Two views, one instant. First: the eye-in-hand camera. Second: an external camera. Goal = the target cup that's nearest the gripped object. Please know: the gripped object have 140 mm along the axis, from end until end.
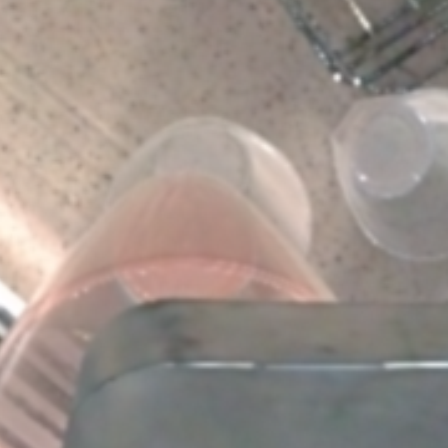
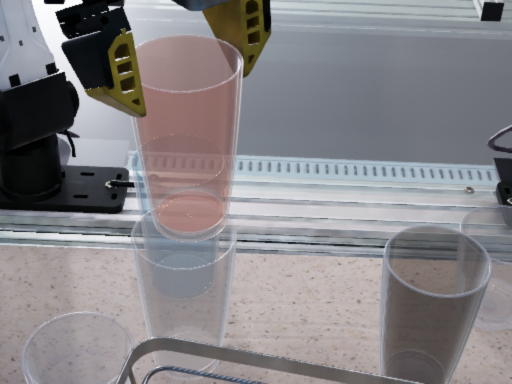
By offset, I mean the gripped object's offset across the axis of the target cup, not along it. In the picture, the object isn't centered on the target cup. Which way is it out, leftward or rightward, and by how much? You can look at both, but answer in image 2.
Rightward, 5.2 mm
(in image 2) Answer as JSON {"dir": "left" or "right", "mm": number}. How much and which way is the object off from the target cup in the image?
{"dir": "right", "mm": 5.2}
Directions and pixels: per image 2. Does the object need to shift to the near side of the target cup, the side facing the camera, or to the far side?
near
